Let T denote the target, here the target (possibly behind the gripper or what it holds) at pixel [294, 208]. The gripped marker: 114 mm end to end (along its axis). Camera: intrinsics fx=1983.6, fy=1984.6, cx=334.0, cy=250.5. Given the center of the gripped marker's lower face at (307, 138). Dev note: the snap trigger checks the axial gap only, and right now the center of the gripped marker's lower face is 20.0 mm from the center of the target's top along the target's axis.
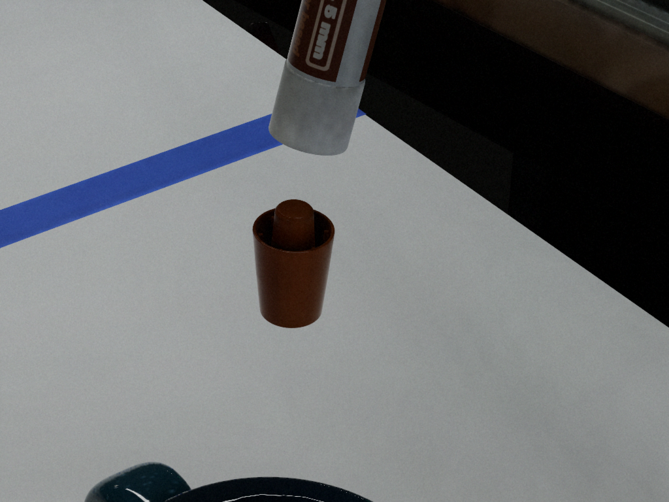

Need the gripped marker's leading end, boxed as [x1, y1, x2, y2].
[268, 120, 347, 156]

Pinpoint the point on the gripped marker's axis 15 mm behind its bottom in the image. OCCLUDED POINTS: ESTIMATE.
(324, 75)

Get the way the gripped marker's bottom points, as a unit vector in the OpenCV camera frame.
[-0.24, 0.88, 0.41]

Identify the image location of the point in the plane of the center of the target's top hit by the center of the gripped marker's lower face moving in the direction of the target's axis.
(305, 213)

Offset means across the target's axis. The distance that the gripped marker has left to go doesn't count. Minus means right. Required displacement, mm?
2 mm

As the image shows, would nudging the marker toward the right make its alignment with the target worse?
Yes

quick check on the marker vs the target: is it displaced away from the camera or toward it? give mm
toward the camera, 2 mm

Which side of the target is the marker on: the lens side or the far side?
the lens side

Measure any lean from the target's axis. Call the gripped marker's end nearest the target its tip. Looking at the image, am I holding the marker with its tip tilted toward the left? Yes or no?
Yes

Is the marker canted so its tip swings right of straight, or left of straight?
Left

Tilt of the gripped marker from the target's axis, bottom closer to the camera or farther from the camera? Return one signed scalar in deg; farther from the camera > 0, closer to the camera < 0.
-10

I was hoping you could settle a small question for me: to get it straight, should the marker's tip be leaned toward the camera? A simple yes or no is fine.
No
